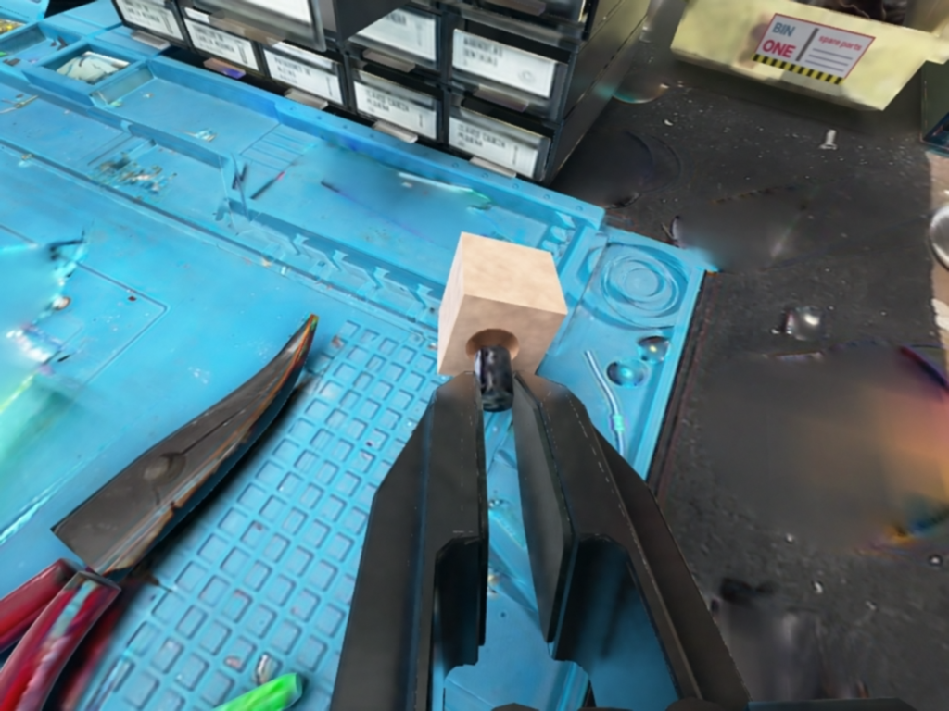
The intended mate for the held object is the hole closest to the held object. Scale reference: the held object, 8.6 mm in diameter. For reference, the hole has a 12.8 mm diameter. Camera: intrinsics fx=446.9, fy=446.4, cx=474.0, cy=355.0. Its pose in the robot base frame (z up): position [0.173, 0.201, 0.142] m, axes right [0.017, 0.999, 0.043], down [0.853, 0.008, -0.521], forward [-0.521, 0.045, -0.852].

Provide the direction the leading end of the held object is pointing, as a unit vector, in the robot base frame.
[-0.99, -0.02, -0.14]
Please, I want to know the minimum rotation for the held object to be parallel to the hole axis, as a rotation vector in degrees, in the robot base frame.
[0, -5, 0]
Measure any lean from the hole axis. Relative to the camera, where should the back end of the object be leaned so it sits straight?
Toward the camera
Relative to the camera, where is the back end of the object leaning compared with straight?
Away from the camera
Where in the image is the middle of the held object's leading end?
[492, 357]
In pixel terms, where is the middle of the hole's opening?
[492, 348]
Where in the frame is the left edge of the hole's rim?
[465, 350]
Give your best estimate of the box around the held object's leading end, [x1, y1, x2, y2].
[474, 345, 510, 368]
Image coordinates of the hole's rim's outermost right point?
[519, 345]
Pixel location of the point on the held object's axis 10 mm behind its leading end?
[495, 392]
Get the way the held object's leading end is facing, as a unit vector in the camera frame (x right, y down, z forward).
[-0.04, -0.77, 0.63]
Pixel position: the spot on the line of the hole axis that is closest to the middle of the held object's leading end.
[493, 357]
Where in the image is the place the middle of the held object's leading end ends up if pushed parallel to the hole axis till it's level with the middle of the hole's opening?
[491, 348]
